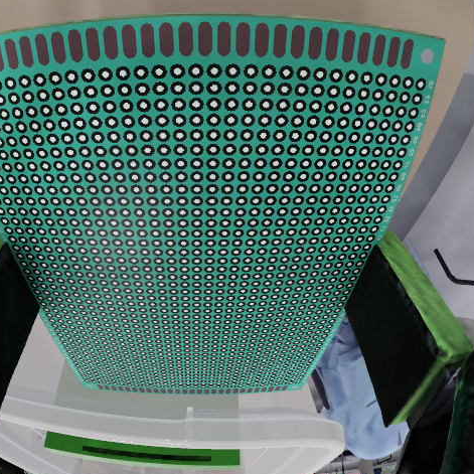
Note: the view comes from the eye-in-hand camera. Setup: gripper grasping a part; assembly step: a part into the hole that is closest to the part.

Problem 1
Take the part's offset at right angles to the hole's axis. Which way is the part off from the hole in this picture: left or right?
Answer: right
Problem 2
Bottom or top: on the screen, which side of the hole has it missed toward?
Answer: top
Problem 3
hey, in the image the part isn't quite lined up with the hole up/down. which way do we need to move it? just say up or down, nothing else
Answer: down
